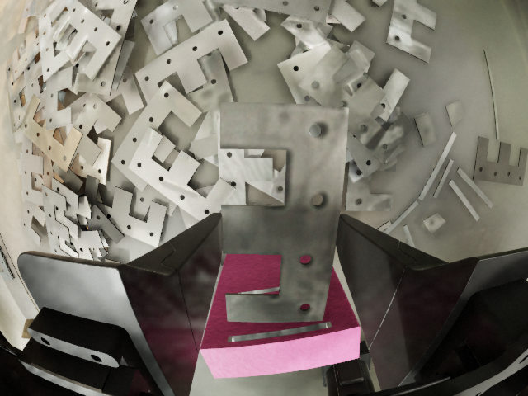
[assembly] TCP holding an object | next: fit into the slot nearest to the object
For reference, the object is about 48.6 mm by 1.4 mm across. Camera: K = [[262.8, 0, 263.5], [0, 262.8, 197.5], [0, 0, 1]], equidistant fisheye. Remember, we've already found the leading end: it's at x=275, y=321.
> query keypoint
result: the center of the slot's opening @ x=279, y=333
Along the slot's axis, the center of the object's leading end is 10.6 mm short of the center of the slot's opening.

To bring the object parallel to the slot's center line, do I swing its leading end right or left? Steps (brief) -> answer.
Leading end at x=275, y=321
50 mm back along its center line: x=280, y=233
If it were straight, that would be at x=255, y=233
The difference has a component of 24.5 px right
At about 2.39 px/mm, that's 24.5 / 2.39 = 10.3 mm
Its tail end leans asin(10.3 / 50) = 12° that way, so its leading end points left
Answer: Right

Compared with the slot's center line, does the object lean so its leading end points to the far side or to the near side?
Far side

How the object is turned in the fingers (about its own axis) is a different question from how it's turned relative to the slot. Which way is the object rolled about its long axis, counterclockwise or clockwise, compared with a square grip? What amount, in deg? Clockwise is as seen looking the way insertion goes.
Clockwise, 1°

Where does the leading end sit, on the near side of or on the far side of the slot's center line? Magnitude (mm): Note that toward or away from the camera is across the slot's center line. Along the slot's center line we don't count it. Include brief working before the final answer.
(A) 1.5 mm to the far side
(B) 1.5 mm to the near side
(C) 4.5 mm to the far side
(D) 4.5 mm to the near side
Leading end at x=275, y=321, slot at x=279, y=333
Gap along the axis ≈ 10.6 mm
Pushed straight in, it lands at x=278, y=335
Its miss has a component of 1.9 px to the near side
Scale that way ≈ 1.27 px/mm
Offset = 1.9 / 1.27 = 1.5 mm
Answer: B

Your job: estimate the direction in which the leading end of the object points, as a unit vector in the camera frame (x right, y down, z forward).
[-0.02, 0.96, 0.29]
